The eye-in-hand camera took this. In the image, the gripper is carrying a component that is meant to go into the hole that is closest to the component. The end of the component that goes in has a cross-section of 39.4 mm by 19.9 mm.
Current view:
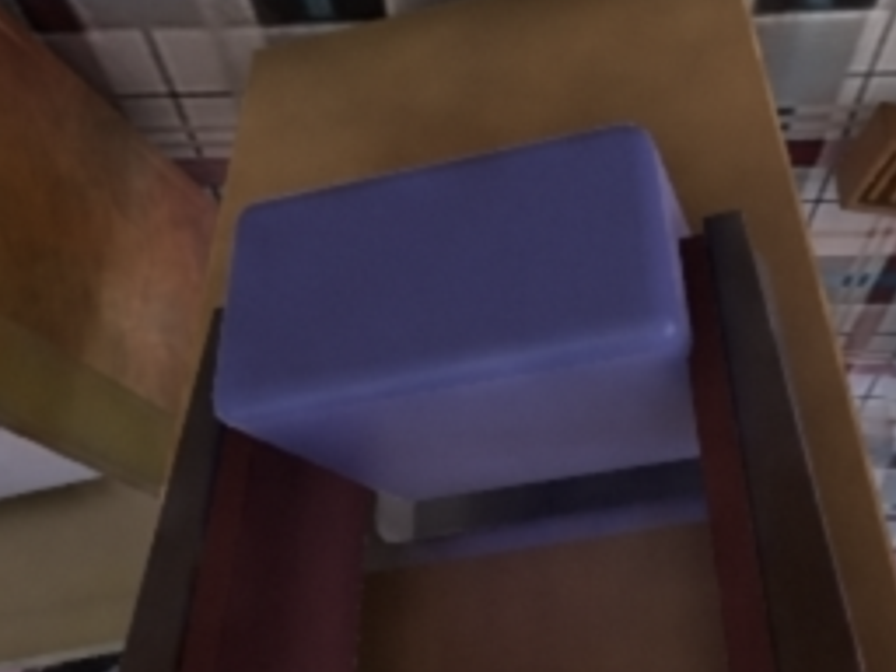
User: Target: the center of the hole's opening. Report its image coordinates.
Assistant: (560, 400)
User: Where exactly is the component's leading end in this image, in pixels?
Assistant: (559, 389)
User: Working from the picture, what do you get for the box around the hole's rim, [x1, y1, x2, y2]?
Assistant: [374, 268, 771, 546]
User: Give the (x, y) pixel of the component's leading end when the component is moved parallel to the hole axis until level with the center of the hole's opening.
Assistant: (564, 397)
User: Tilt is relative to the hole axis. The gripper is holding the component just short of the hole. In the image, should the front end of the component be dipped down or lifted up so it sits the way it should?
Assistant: down
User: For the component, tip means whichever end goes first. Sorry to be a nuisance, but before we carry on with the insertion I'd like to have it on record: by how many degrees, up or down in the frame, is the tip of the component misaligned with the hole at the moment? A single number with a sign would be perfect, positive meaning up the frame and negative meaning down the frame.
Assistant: +6°
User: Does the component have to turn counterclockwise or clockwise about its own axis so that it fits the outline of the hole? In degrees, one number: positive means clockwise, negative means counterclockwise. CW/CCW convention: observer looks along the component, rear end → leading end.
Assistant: -1
